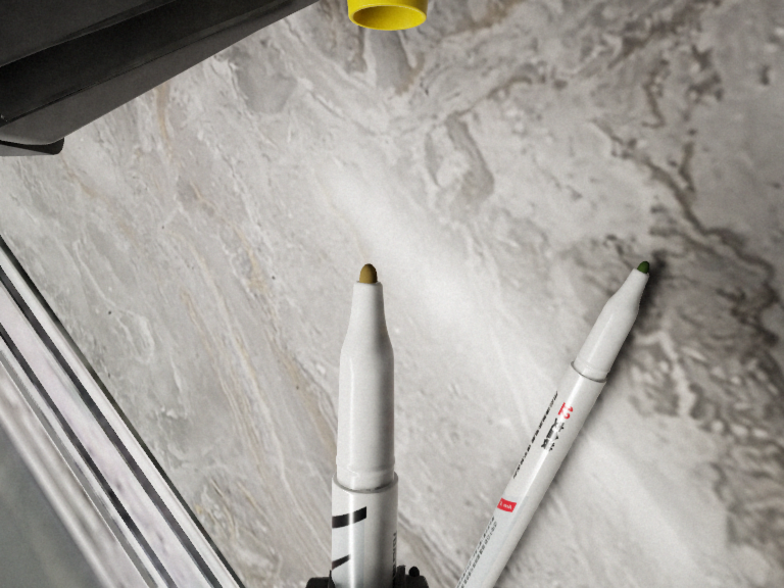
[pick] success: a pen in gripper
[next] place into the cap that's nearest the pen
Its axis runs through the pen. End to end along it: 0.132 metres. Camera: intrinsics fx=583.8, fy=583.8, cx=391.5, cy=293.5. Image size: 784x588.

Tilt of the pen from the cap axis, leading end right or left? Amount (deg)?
0.7° right
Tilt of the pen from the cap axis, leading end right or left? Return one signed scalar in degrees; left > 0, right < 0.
-0.7
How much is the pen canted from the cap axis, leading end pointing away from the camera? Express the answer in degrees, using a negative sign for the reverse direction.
-1.1
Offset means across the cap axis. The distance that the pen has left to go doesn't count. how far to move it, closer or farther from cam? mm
farther, 2.6 mm
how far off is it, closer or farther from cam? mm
closer, 2.6 mm
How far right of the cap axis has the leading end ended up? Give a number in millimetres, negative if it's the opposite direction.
-2.5
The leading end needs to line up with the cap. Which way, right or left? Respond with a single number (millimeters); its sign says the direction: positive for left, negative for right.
-2.5
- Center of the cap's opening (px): (387, 18)
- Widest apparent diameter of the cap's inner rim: 68 px
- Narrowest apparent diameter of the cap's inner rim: 23 px
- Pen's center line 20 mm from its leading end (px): (366, 398)
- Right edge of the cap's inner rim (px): (422, 18)
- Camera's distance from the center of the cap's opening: 9.0 cm
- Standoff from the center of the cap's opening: 34.0 mm
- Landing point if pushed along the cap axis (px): (369, 11)
